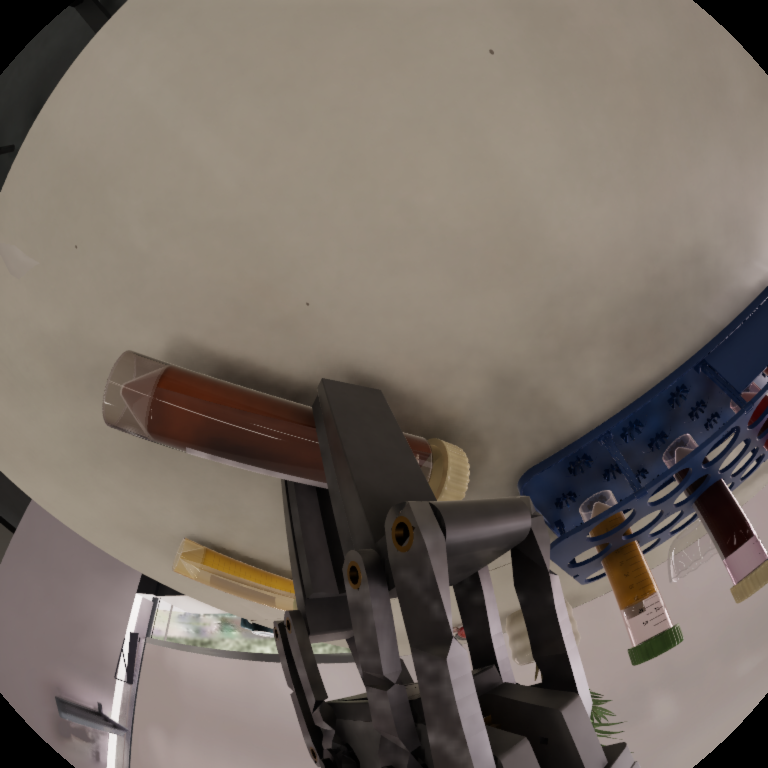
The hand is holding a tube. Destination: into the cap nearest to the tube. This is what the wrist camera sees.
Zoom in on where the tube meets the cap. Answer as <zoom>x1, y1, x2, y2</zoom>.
<zoom>170, 360, 550, 740</zoom>
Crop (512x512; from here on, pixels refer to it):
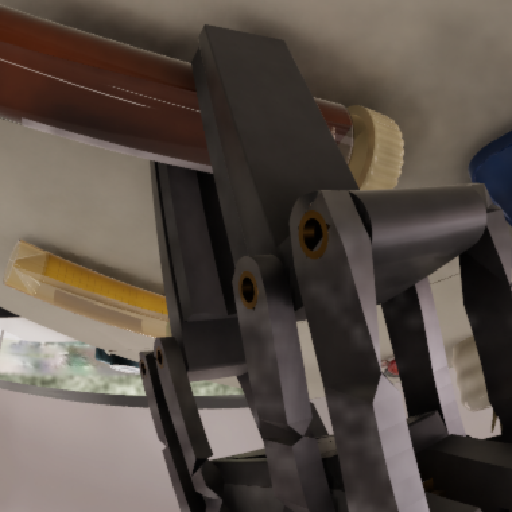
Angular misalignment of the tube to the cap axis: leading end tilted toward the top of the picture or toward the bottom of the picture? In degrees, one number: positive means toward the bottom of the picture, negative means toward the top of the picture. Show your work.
Leading end at (328, 147)
50 mm back along its center line: (165, 110)
If it were straight, that would be at (169, 92)
The difference has a component of 18.1 px toward the bottom of the picture
At about 3.76 px/mm, that's 18.1 / 3.76 = 4.8 mm
Its rear end leans asin(4.8 / 50) = 6° that way, so its leading end points toward the top of the picture
=> -6
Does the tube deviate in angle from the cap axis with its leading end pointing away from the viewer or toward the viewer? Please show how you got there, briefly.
If it were straight, the tube would be seen about 62° from end-on
It's seen about 59° from end-on
Its rear end leans 62 - 59 = 3° toward the viewer, so its leading end points away from the viewer
=> Away
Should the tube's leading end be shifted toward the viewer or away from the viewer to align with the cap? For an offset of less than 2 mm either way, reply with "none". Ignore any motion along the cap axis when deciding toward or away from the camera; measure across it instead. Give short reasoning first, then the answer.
Leading end at (328, 147), cap at (340, 157)
Gap along the axis ≈ 4.9 mm
Pushed straight in, it lands at (341, 152)
Its miss has a component of 0.6 px away from the viewer
Scale that way ≈ 1.63 px/mm
Offset = 0.6 / 1.63 = 0.4 mm
=> none
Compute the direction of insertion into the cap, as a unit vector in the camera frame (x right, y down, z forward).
[0.87, 0.37, 0.32]
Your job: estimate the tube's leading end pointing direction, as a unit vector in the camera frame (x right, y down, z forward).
[0.88, 0.29, 0.38]
